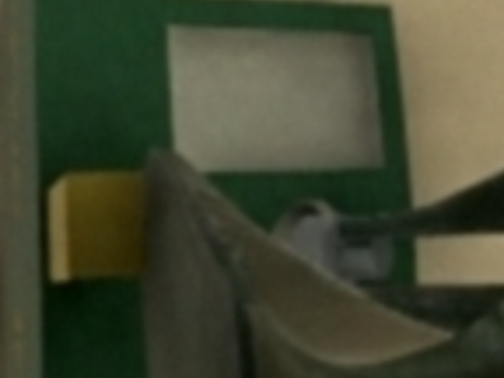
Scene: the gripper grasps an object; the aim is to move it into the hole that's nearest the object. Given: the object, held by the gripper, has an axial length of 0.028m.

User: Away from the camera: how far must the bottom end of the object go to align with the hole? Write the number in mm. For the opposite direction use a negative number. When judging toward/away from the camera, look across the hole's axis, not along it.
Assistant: 9

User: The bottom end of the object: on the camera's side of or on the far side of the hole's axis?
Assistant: camera's side

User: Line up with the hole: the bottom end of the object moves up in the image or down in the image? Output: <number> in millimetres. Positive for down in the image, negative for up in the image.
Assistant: -4

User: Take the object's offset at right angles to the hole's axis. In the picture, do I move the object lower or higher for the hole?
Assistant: Move it higher in the picture.

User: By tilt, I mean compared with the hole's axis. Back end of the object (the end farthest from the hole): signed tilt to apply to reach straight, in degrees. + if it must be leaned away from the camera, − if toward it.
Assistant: -24°

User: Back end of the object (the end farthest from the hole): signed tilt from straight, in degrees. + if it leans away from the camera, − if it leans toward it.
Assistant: 24°

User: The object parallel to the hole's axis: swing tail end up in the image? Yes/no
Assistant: yes

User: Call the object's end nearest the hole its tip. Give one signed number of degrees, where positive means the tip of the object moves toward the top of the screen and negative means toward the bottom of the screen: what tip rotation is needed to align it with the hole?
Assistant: -6

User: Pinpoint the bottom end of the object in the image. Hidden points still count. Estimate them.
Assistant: (309, 256)

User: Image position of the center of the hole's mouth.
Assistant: (312, 244)

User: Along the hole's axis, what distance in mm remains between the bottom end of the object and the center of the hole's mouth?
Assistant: 12 mm

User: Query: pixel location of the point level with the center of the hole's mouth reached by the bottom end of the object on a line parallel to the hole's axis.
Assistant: (291, 257)
